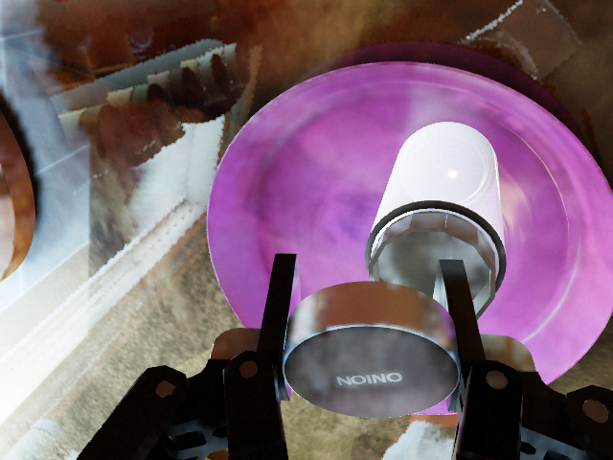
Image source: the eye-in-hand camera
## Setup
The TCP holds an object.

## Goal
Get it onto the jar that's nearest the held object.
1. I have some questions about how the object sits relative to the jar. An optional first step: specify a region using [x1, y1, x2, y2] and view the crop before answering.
[220, 80, 600, 460]
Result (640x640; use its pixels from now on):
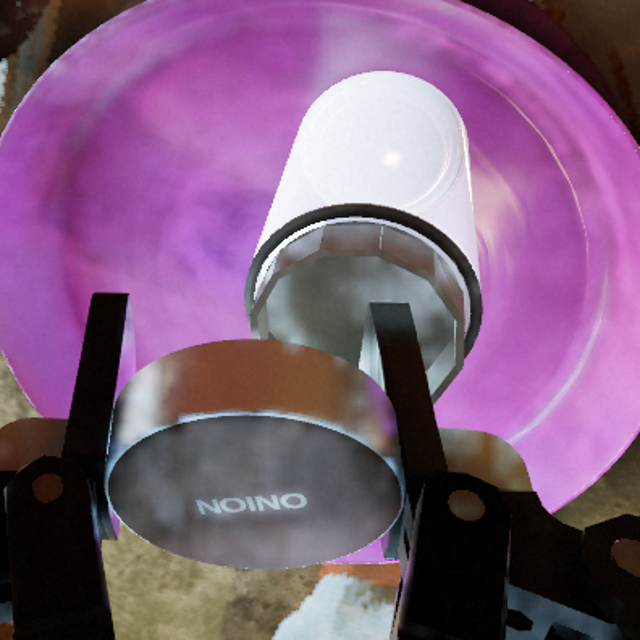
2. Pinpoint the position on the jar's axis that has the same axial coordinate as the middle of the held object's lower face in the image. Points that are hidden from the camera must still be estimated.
[340, 439]
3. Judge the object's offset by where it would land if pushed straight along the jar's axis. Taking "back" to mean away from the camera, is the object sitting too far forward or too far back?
too far back
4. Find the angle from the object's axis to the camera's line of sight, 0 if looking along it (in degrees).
55°
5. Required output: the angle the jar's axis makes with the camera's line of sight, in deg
35°
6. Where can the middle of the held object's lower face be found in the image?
[251, 429]
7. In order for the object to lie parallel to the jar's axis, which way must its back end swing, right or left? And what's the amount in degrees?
left, 11°
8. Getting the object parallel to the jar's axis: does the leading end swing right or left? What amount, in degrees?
right, 11°
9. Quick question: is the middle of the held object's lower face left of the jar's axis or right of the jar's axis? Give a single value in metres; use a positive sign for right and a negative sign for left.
-0.013
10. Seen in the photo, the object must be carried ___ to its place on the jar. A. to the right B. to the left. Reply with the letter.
A
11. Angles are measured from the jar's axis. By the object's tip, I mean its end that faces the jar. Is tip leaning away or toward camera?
toward
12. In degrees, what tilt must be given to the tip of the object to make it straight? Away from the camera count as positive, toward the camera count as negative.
+14°
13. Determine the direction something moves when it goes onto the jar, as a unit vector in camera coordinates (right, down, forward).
[0.27, -0.48, 0.83]
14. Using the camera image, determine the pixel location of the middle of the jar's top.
[353, 340]
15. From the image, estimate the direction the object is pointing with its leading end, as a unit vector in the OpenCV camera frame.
[0.09, -0.69, 0.72]
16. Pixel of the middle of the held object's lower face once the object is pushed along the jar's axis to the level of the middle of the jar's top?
[277, 333]
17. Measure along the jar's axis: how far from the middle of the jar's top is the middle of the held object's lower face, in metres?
0.027 m
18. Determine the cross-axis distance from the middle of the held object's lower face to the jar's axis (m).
0.013 m
